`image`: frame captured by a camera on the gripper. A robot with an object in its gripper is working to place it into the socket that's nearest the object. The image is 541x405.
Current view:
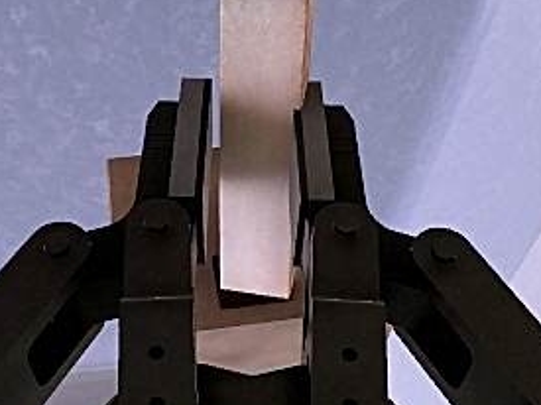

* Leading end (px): (258, 279)

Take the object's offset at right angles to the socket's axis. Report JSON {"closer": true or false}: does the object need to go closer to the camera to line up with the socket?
{"closer": false}

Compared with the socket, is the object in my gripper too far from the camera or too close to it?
It's too close to the camera.
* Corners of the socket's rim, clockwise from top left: (210, 255), (295, 245), (309, 298), (220, 310)
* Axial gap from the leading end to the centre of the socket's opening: 3 mm

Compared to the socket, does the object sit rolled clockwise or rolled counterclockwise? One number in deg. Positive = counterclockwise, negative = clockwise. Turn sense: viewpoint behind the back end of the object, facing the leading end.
-21

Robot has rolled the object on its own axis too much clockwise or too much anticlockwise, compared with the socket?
clockwise
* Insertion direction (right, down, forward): [-0.08, 0.66, 0.75]
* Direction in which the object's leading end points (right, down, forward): [-0.06, 0.83, 0.56]

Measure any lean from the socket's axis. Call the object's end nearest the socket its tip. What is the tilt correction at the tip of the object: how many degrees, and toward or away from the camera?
15° away from the camera
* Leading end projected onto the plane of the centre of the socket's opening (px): (258, 285)

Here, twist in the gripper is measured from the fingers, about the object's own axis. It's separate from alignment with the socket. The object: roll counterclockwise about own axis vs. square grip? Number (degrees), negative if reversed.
-11

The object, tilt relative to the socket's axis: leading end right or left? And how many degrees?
1° right
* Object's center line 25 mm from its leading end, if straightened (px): (262, 220)
